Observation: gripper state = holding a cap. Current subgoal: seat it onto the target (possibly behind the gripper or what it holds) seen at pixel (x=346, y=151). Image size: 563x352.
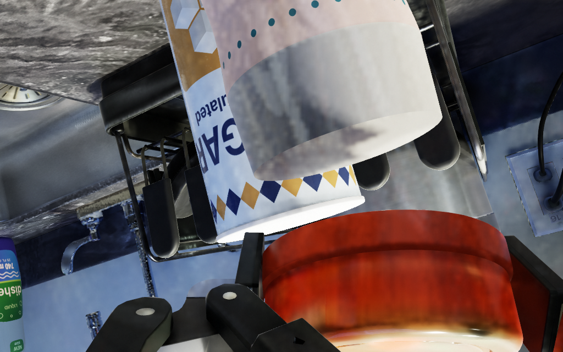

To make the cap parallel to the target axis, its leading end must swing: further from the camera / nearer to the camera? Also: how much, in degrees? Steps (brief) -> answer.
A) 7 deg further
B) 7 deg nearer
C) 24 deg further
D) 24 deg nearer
If it were straight, the cap would be seen about 93° from end-on
It's seen about 69° from end-on
Its back end leans 93 - 69 = 24° nearer to the camera, so its leading end points further from the camera
=> D
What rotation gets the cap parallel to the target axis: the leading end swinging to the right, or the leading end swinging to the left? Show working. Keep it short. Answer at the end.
Leading end at [379, 260]
20 mm back along its center line: [386, 324]
If it were straight, that would be at [398, 323]
The difference has a component of 11.1 px to the left
At about 3.29 px/mm, that's 11.1 / 3.29 = 3.4 mm
Its back end leans asin(3.4 / 20) = 10° that way, so its leading end points to the right
=> left
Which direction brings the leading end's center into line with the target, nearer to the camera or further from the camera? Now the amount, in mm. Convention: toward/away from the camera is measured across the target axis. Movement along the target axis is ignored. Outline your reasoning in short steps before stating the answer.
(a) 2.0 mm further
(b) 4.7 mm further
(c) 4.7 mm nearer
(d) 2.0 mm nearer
Leading end at [379, 260], target at [346, 151]
Gap along the axis ≈ 36.5 mm
Pushed straight on, it lands at [346, 154]
Its miss has a component of 2.6 px further from the camera
Scale that way ≈ 0.55 px/mm
Offset = 2.6 / 0.55 = 4.7 mm
=> c
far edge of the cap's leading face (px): [382, 296]
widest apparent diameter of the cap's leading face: 246 px
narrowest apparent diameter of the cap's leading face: 88 px
